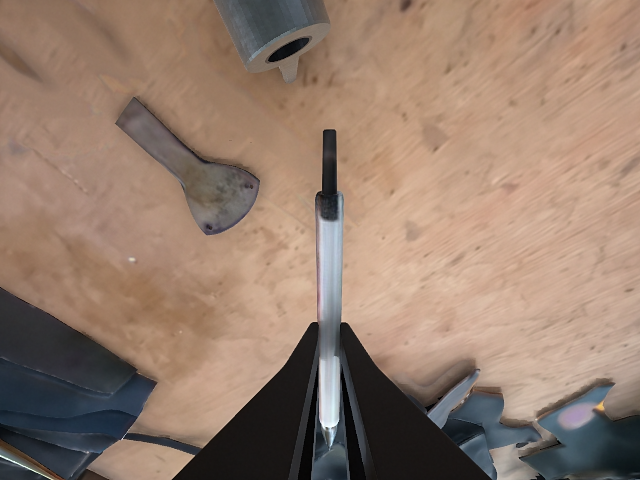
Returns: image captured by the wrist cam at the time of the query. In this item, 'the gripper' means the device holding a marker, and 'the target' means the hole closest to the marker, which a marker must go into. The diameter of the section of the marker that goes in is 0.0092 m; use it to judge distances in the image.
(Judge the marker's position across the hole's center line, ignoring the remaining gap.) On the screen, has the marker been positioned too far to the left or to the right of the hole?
It has been positioned too far to the right.

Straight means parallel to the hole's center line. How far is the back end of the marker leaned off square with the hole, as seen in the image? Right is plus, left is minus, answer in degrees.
-23°

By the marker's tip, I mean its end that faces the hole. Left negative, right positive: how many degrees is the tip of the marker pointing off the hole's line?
23°

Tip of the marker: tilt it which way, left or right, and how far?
23° to the left

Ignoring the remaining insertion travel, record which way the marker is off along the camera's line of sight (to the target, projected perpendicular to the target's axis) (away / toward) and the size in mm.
Toward, 3 mm

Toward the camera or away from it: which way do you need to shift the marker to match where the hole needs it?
Away

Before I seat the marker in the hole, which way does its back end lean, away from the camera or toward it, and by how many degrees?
Toward the camera, by 2 degrees.

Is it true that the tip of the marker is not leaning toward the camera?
Yes

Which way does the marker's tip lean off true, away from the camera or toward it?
Away
